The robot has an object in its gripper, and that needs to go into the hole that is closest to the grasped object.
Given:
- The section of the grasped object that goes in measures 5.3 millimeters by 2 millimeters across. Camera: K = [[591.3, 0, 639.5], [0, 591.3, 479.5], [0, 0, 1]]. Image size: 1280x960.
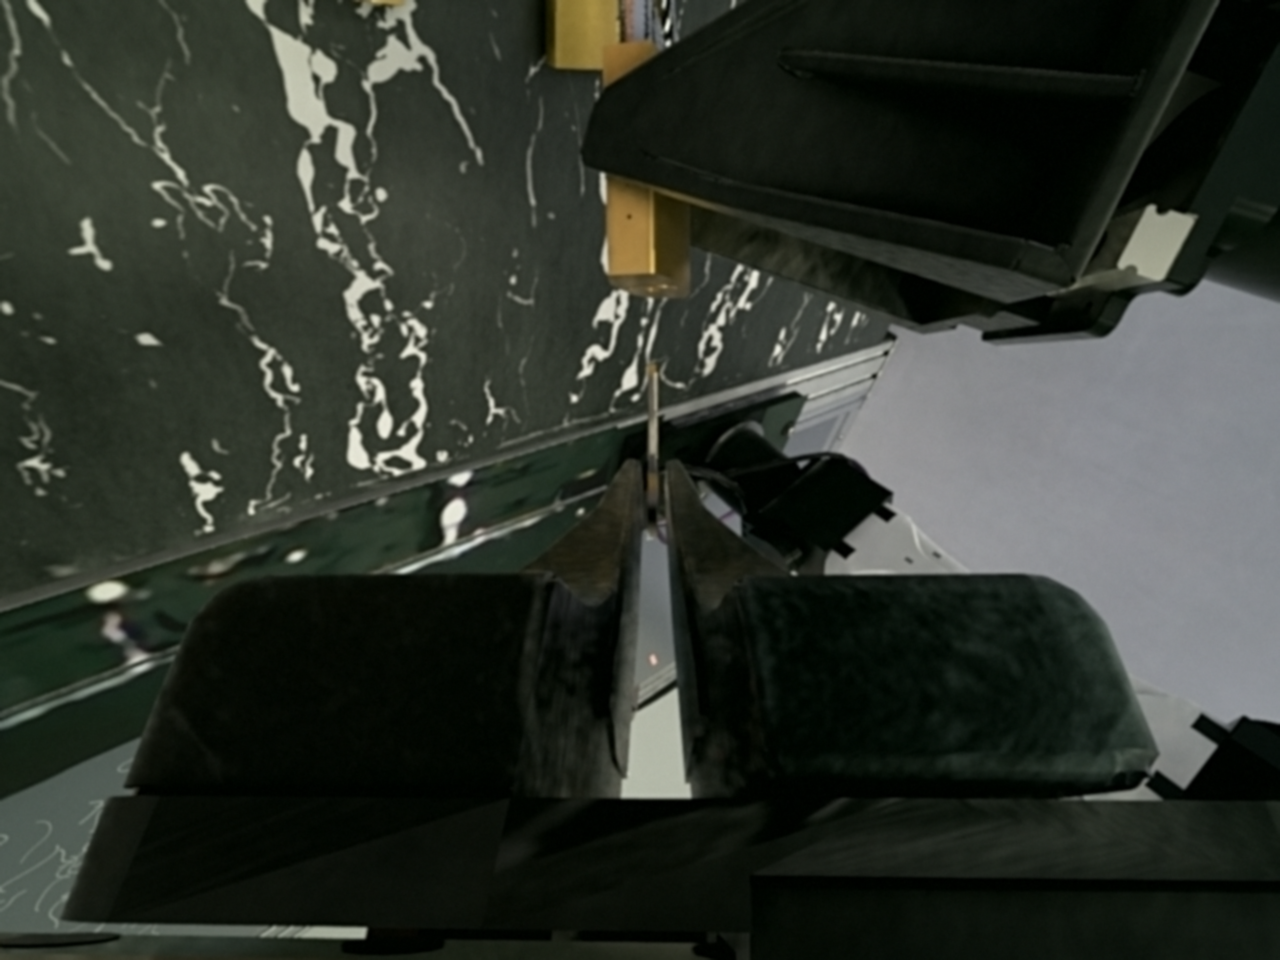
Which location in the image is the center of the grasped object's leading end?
(651, 364)
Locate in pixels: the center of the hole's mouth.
(652, 289)
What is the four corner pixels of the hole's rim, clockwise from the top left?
(644, 288), (655, 287), (660, 290), (650, 291)
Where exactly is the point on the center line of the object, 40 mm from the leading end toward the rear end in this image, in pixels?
(653, 529)
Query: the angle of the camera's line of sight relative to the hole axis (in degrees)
84°
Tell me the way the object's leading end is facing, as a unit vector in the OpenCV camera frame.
[-0.01, -0.98, -0.21]
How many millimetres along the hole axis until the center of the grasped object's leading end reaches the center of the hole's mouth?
17 mm
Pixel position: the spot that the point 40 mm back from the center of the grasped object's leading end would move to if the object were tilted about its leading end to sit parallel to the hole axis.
(653, 529)
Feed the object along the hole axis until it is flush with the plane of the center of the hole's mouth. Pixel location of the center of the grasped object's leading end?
(651, 289)
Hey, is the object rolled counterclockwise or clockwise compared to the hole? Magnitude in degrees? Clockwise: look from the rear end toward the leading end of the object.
clockwise, 8°
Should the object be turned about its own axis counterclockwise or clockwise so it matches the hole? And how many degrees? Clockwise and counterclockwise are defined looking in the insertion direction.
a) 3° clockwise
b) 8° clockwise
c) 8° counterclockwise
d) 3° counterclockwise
c
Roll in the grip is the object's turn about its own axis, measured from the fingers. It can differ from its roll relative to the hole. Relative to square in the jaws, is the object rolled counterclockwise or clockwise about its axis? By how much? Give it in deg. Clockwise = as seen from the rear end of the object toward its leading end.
counterclockwise, 2°
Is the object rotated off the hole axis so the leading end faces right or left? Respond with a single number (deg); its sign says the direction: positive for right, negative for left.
0
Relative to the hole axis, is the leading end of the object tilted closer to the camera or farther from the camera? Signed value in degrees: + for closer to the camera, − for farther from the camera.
0
